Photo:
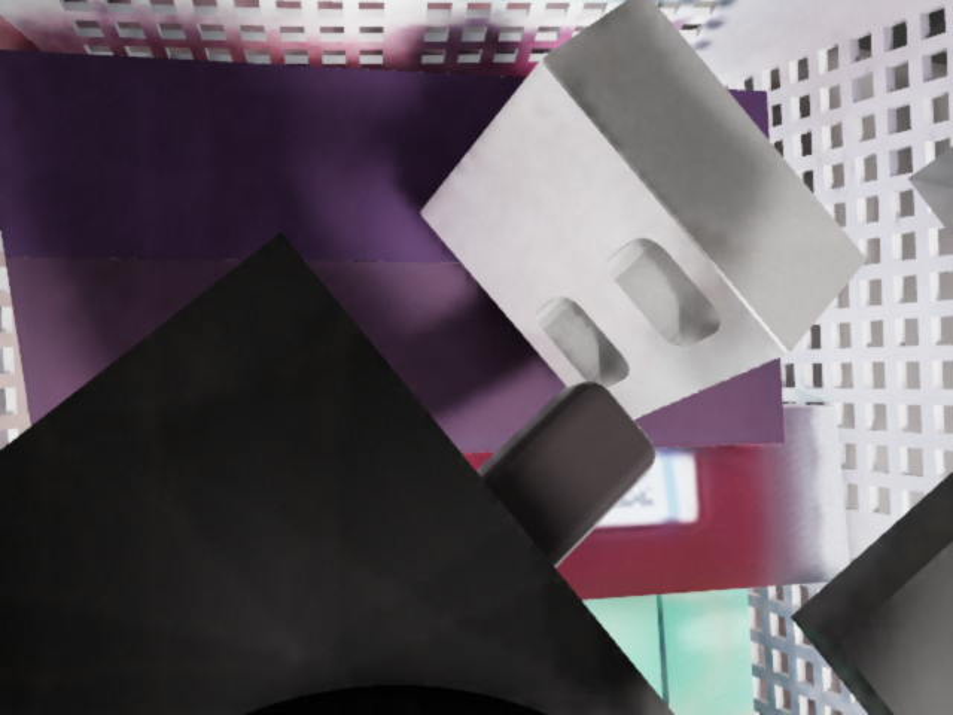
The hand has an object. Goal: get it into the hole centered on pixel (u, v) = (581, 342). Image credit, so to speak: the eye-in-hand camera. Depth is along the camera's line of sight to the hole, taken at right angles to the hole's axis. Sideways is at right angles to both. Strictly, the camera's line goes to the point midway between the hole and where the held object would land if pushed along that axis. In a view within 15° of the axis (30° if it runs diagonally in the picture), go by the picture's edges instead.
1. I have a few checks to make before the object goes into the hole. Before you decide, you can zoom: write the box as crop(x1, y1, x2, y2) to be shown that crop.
crop(520, 150, 890, 520)
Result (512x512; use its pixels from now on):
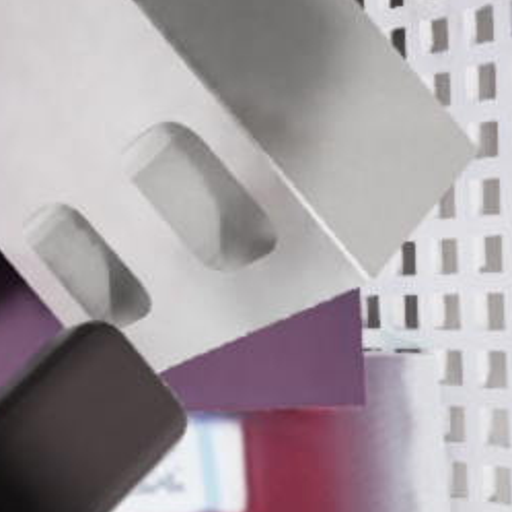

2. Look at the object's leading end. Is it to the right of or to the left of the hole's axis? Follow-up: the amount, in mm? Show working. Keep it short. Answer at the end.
Leading end at (133, 370), hole at (85, 266)
Gap along the axis ≈ 12.8 mm
Pushed straight in, it lands at (179, 320)
Its miss has a component of 105.8 px to the right
Scale that way ≈ 6.23 px/mm
Offset = 105.8 / 6.23 = 17.0 mm
Final answer: 17.0 mm right

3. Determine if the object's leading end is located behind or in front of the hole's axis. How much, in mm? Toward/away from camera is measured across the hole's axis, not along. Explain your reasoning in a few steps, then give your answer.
Leading end at (133, 370), hole at (85, 266)
Gap along the axis ≈ 12.8 mm
Pushed straight in, it lands at (179, 320)
Its miss has a component of 26.2 px toward the viewer
Scale that way ≈ 3.6 px/mm
Offset = 26.2 / 3.6 = 7.3 mm
Final answer: 7.3 mm in front

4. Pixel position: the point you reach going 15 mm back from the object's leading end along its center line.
(71, 431)

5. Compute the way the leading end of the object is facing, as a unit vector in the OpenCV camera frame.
[0.68, -0.57, 0.46]

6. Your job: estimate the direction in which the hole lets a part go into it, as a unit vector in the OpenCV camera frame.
[0.65, -0.58, 0.49]

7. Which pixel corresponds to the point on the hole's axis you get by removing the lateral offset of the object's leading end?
(37, 312)

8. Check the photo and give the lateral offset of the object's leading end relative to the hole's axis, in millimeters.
18.5
